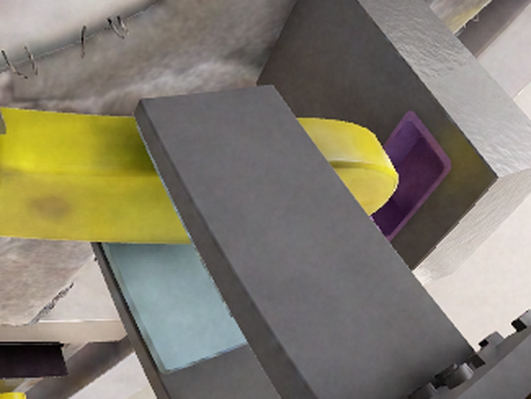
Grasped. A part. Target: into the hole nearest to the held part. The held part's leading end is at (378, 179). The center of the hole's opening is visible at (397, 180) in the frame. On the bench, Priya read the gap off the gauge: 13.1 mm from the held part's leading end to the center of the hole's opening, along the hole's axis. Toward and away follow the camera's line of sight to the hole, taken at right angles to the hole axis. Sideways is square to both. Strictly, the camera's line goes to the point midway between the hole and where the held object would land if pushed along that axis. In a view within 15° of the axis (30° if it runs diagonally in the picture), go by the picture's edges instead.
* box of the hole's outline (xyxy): [355, 116, 446, 239]
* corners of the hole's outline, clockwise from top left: (408, 116), (446, 167), (386, 239), (355, 191)
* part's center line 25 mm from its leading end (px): (298, 183)
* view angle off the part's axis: 48 degrees
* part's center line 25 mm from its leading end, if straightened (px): (299, 194)
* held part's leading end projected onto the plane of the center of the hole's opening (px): (414, 172)
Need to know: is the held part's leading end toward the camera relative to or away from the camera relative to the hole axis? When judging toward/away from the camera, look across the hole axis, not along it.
toward
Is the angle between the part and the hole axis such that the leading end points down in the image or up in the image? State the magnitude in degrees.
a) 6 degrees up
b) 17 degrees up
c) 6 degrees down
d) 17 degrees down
c
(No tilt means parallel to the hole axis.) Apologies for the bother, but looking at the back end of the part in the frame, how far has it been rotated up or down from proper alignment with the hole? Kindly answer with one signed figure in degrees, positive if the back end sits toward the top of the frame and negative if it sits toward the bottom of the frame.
+6°
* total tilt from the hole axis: 6 degrees
